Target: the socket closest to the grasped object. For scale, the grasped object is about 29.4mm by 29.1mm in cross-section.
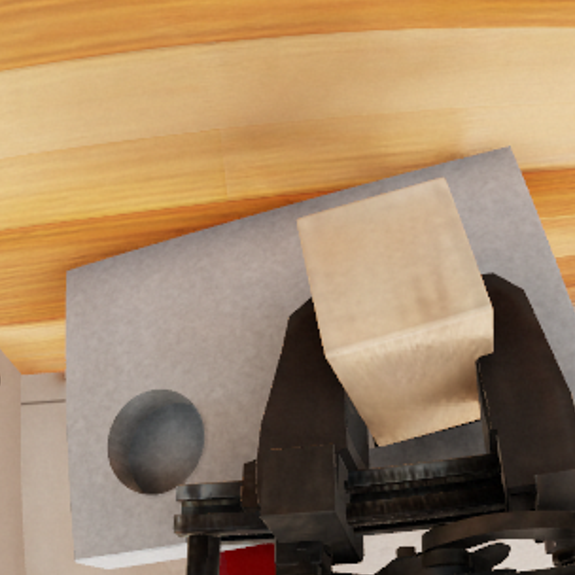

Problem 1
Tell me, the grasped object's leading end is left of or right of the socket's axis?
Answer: right
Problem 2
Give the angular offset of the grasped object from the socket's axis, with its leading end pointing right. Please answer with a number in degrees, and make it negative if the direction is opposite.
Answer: -1
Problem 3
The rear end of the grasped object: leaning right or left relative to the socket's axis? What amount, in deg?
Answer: 1° right
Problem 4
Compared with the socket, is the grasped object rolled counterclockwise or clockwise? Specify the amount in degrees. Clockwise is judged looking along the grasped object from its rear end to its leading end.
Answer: 2° counterclockwise
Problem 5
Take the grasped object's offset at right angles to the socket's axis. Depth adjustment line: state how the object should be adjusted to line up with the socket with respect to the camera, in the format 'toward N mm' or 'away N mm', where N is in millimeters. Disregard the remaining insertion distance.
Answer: away 2 mm
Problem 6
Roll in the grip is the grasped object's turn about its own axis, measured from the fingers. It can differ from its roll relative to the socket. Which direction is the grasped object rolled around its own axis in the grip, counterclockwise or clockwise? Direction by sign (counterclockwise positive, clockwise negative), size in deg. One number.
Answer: 9
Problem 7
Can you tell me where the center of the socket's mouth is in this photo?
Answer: (414, 378)
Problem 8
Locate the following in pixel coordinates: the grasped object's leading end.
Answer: (421, 378)
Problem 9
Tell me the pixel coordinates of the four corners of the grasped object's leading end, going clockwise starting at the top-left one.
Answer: (353, 343), (460, 312), (493, 415), (379, 448)
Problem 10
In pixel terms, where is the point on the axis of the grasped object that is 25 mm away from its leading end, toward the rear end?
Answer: (410, 340)
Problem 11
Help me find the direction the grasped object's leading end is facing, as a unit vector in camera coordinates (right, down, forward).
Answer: [0.14, 0.48, 0.86]
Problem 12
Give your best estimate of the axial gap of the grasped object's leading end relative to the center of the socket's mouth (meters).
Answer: 0.003
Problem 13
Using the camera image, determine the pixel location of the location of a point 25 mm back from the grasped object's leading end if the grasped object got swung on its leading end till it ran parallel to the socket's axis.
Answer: (409, 341)
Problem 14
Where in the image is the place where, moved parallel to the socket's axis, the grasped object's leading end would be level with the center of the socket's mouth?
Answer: (422, 382)
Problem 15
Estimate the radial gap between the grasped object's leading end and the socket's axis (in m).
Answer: 0.003
